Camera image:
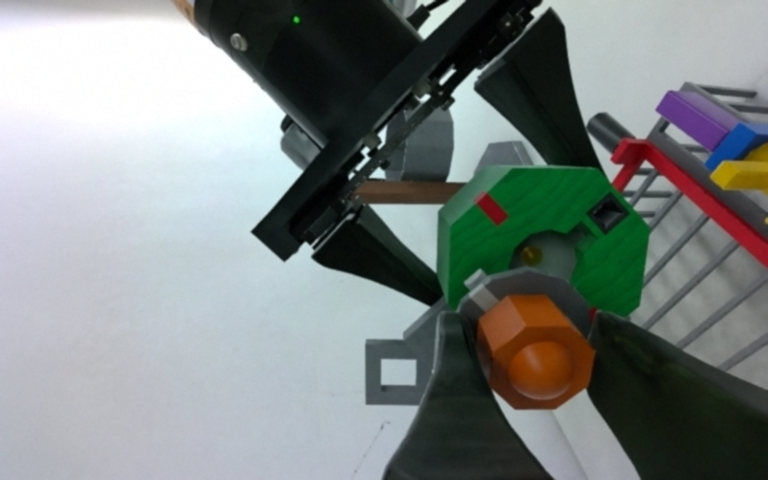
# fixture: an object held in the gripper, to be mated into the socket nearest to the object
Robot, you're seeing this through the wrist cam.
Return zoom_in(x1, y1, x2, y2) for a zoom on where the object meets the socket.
zoom_in(340, 100, 660, 420)
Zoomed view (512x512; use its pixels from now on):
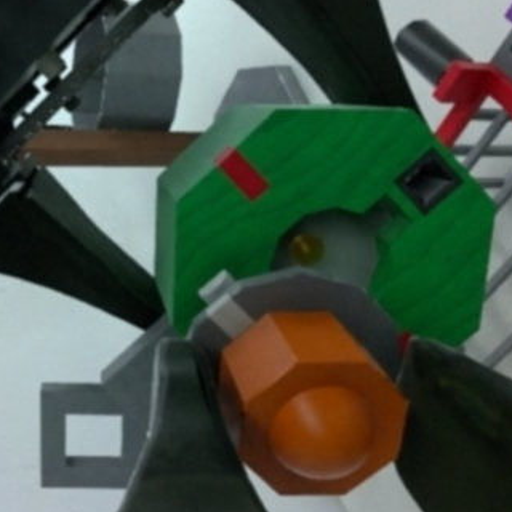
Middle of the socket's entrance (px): [331, 267]
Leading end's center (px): [265, 332]
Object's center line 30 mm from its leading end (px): [318, 424]
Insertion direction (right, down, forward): [0.02, -0.20, 0.98]
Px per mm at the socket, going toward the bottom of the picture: 4.6
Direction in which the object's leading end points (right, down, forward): [0.00, -0.34, 0.94]
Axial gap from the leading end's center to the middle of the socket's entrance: 7.0 mm
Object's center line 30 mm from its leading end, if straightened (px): [317, 399]
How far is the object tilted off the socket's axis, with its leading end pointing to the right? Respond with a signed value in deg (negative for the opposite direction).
-1
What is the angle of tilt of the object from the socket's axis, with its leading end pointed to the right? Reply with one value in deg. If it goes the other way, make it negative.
-1
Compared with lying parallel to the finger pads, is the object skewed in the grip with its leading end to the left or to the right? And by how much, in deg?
Right, 1°
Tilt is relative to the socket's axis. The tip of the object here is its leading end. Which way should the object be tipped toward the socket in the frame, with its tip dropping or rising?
dropping
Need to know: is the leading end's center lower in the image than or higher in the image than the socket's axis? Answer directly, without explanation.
Lower
